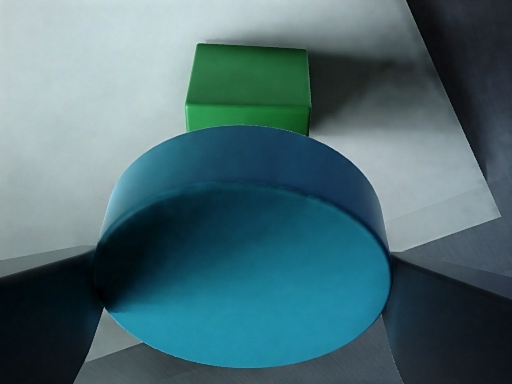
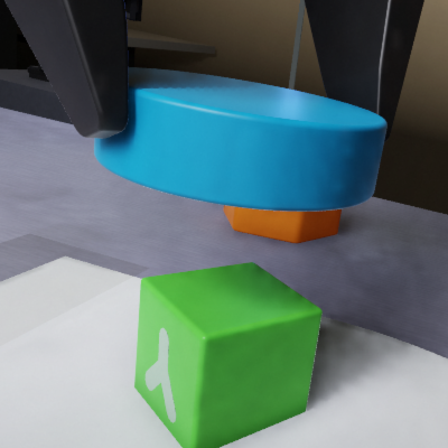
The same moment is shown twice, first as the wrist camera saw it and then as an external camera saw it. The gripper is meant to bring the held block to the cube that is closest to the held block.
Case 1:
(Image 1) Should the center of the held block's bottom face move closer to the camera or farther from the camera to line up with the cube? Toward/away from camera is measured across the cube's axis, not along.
farther
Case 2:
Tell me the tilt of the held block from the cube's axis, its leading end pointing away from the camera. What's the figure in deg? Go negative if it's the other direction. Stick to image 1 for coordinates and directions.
0
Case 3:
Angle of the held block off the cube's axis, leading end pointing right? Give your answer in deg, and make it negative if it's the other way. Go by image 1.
-1
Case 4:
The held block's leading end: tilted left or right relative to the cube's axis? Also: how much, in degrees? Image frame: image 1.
left, 1 degree
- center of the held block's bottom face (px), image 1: (245, 231)
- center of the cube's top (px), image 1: (247, 155)
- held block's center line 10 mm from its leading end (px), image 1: (243, 272)
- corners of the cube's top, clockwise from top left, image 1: (182, 103), (313, 107), (303, 201), (190, 197)
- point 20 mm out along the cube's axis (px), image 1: (243, 220)
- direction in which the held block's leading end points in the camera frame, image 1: [0.02, -0.69, 0.72]
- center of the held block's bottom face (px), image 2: (242, 169)
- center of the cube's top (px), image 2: (232, 292)
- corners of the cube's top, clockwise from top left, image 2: (138, 276), (254, 259), (326, 309), (202, 338)
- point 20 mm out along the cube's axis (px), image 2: (243, 198)
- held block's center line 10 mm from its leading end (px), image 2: (248, 117)
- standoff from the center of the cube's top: 25.2 mm
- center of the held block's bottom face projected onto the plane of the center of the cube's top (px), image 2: (228, 288)
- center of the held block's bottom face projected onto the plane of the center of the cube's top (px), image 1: (249, 147)
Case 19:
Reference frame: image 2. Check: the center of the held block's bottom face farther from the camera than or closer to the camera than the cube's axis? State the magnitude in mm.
farther, 2.2 mm
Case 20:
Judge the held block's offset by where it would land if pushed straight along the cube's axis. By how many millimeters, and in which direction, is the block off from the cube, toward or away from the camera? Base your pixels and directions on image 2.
2.2 mm away from the camera
